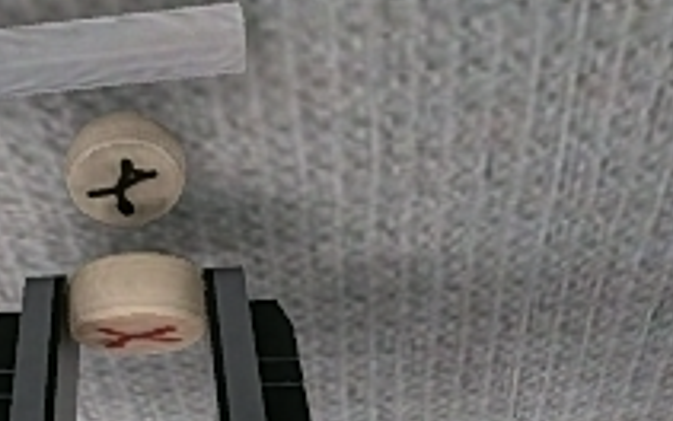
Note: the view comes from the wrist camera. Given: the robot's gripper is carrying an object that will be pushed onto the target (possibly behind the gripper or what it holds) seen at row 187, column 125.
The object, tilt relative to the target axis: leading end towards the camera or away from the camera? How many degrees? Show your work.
If it were straight, the object would be seen about 48° from end-on
It's seen about 68° from end-on
Its tail end leans 68 - 48 = 20° away from the camera, so its leading end points towards the camera
=> towards, 20°
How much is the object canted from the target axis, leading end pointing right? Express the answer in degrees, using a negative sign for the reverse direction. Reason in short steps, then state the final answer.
Leading end at (136, 275)
10 mm back along its center line: (138, 330)
If it were straight, that would be at (137, 320)
The difference has a component of 1.2 px right
At about 5.83 px/mm, that's 1.2 / 5.83 = 0.2 mm
Its tail end leans asin(0.2 / 10) = 1° that way, so its leading end points left
=> -1
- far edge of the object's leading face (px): (135, 299)
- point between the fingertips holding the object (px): (138, 331)
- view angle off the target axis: 41°
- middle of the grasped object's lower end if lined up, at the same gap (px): (124, 275)
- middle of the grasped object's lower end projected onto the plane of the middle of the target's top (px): (135, 188)
